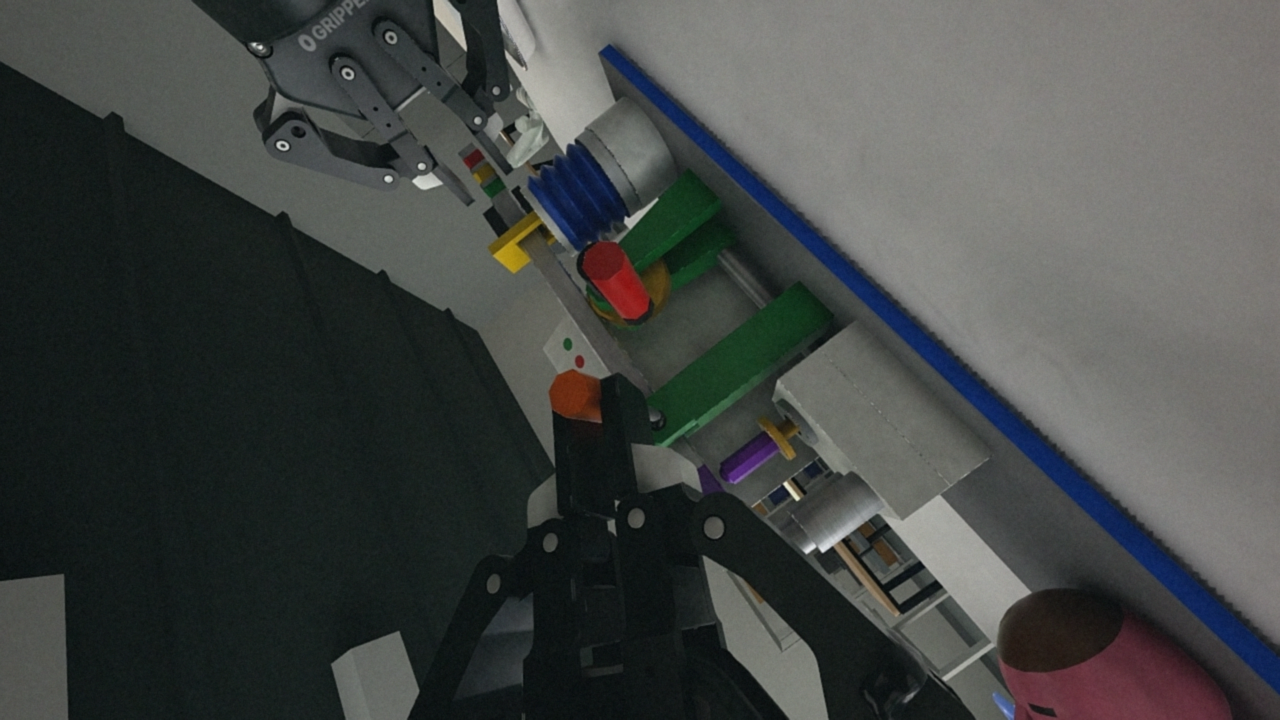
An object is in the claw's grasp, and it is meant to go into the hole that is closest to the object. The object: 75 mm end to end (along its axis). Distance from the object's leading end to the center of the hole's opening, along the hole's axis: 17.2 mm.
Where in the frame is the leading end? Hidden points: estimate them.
[657, 415]

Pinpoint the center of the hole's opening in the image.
[656, 420]

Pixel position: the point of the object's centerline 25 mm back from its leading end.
[635, 409]

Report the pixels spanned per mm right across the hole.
2.0

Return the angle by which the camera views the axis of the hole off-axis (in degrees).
13

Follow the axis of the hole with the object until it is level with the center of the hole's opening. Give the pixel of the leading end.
[664, 419]

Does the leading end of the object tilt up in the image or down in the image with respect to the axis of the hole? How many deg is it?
2° up

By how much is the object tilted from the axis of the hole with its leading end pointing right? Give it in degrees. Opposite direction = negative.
9

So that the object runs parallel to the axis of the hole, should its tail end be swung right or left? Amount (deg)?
9° right

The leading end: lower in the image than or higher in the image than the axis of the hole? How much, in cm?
0.01 cm higher

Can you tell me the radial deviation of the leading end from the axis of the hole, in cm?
0.44
